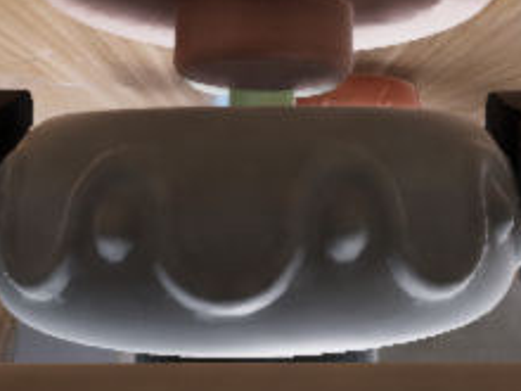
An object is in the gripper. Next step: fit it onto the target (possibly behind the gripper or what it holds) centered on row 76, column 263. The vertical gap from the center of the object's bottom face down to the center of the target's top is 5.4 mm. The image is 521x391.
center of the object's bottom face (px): [258, 116]
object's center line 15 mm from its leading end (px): [257, 267]
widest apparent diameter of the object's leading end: 443 px
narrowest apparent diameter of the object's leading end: 21 px
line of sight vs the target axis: 80 deg
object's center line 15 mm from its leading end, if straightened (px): [254, 268]
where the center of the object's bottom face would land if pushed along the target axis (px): [260, 69]
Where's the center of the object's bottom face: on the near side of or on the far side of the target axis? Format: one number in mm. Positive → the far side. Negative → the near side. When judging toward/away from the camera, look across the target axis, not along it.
-4.7
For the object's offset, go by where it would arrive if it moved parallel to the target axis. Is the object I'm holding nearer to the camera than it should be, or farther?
It's nearer than it should be.
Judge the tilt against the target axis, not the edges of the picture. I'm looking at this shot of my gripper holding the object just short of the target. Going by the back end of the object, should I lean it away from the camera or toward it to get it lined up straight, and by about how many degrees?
Toward the camera, 5°
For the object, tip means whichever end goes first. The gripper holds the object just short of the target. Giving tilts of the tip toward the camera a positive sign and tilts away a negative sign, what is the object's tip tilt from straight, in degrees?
+5°
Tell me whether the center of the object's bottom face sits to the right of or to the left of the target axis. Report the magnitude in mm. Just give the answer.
0.4 mm left
